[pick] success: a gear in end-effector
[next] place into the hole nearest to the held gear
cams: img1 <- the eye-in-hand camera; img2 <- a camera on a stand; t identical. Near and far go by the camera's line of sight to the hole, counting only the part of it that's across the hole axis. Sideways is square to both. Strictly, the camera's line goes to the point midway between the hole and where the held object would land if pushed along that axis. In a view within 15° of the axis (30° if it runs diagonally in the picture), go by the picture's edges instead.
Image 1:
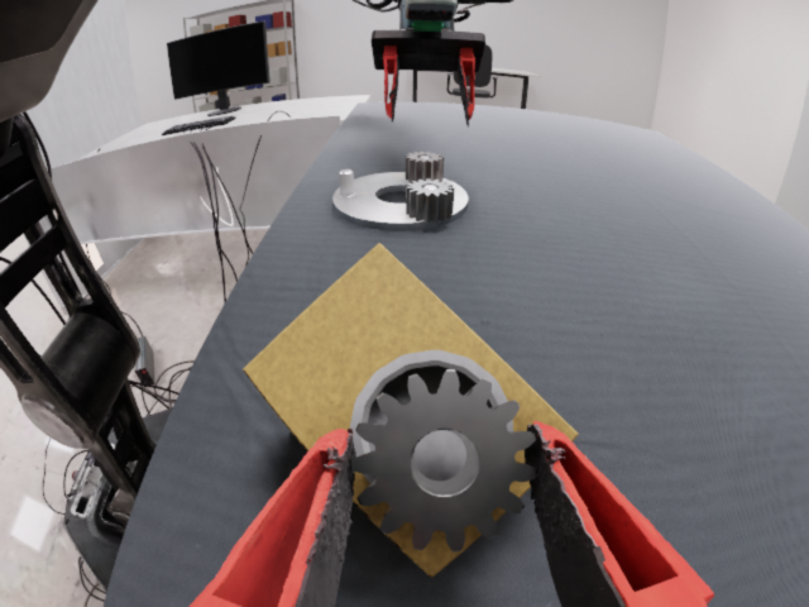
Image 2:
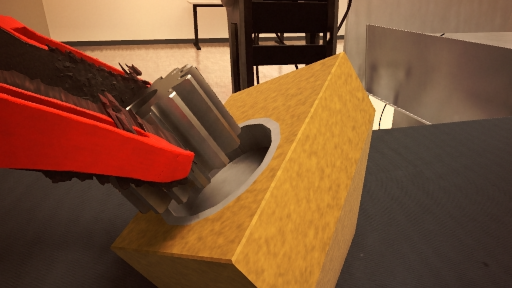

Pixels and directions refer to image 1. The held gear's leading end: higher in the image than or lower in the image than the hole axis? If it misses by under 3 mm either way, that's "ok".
lower
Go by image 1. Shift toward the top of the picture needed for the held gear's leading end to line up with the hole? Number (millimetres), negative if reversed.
6.8
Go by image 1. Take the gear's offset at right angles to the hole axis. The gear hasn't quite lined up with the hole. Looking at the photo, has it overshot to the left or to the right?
It has overshot to the right.
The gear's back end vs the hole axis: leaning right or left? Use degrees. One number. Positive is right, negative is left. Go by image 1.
1
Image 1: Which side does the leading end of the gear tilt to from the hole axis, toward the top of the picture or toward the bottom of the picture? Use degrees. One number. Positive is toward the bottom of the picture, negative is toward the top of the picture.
1
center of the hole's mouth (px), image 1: (431, 431)
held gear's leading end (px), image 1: (440, 455)
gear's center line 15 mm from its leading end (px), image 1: (442, 459)
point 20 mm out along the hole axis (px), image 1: (431, 433)
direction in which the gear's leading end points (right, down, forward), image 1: [0.05, 0.32, 0.95]
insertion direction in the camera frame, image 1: [0.07, 0.30, 0.95]
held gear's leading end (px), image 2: (189, 164)
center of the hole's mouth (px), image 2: (218, 165)
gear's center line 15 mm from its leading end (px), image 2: (159, 131)
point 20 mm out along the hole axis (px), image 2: (181, 123)
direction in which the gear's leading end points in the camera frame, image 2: [0.53, 0.73, 0.44]
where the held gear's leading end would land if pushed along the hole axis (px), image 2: (203, 180)
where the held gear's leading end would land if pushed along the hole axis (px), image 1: (439, 453)
